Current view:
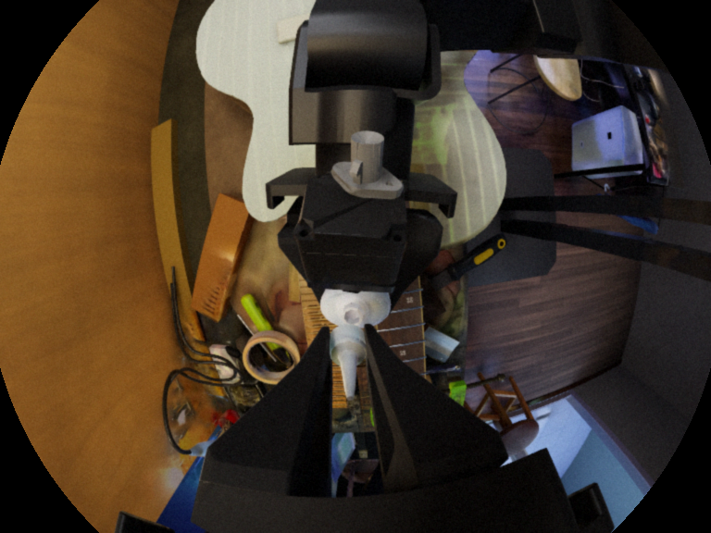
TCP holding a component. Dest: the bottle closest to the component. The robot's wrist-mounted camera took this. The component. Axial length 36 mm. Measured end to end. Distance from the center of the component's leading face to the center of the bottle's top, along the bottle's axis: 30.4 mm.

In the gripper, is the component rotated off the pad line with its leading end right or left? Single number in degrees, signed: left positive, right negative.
0
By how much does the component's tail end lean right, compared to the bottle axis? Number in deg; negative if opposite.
7
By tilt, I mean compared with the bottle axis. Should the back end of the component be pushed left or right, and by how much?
Left, 7°
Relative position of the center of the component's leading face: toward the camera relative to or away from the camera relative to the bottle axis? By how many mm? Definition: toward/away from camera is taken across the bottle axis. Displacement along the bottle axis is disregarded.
toward, 2.2 mm
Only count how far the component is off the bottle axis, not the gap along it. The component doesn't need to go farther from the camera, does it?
Yes, it does.
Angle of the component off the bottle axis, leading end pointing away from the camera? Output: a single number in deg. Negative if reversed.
-8
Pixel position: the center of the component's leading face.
(347, 338)
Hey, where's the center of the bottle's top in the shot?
(352, 317)
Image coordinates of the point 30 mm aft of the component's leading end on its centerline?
(349, 387)
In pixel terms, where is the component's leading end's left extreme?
(329, 337)
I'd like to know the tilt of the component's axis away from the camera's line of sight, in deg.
37°
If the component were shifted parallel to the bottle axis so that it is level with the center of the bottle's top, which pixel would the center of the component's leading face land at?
(351, 313)
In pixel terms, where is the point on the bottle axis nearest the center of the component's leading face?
(348, 343)
